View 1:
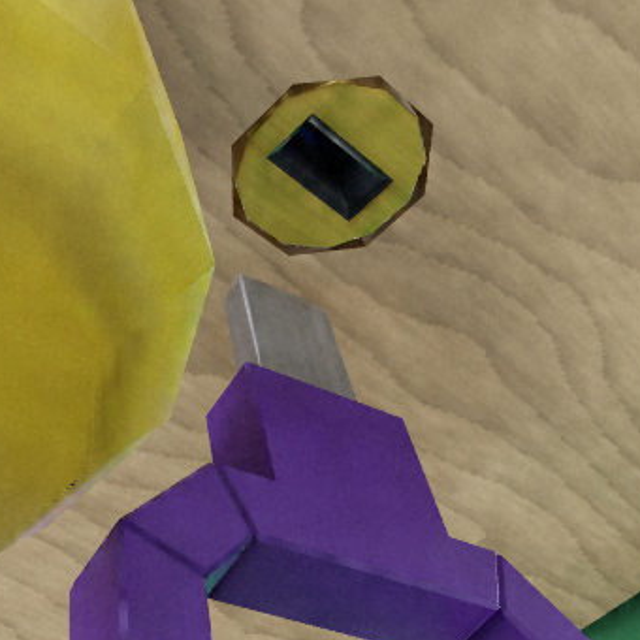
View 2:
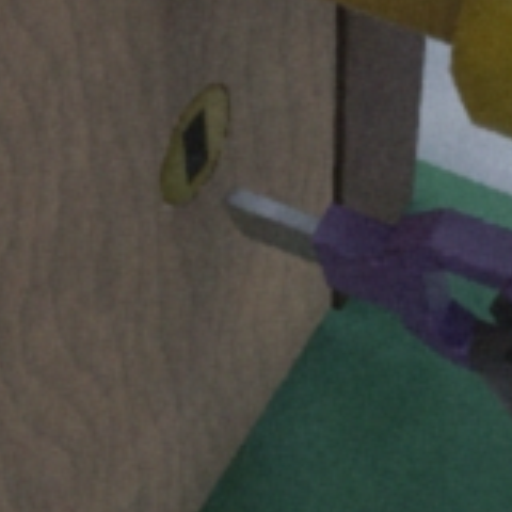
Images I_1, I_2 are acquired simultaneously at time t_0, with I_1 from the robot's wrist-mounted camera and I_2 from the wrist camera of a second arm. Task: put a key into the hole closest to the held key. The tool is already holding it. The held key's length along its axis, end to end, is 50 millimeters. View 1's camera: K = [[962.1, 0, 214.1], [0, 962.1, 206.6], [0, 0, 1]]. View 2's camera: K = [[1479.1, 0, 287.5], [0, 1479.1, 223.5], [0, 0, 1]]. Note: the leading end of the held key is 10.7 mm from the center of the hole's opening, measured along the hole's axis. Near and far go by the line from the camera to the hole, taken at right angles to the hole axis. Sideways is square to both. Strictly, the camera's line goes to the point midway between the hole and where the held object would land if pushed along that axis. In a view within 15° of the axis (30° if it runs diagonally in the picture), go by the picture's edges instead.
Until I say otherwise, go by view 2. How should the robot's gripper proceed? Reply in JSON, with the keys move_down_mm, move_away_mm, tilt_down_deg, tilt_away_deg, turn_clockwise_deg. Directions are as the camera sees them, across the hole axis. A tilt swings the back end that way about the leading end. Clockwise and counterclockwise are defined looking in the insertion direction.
{"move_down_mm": -5.9, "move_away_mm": 7.1, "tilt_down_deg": 3, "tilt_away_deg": 3, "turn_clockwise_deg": 15}
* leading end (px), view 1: [271, 291]
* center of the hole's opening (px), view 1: [330, 170]
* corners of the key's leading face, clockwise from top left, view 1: [237, 265], [318, 298], [304, 317], [223, 285]
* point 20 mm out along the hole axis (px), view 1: [399, 309]
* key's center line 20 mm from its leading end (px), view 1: [319, 465]
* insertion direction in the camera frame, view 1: [-0.17, -0.57, 0.81]
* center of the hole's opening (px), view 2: [195, 147]
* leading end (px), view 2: [228, 207]
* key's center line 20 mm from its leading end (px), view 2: [360, 257]
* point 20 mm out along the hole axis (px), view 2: [319, 199]
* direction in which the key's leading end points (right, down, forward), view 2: [-0.88, -0.33, 0.35]
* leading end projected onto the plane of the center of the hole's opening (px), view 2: [161, 178]
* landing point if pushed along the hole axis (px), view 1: [247, 220]
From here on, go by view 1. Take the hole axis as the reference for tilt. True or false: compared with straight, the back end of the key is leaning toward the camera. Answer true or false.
true
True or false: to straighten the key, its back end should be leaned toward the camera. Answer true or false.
false
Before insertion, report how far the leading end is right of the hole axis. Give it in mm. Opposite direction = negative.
-9.1
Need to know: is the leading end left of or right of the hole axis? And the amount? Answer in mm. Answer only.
left, 9.1 mm
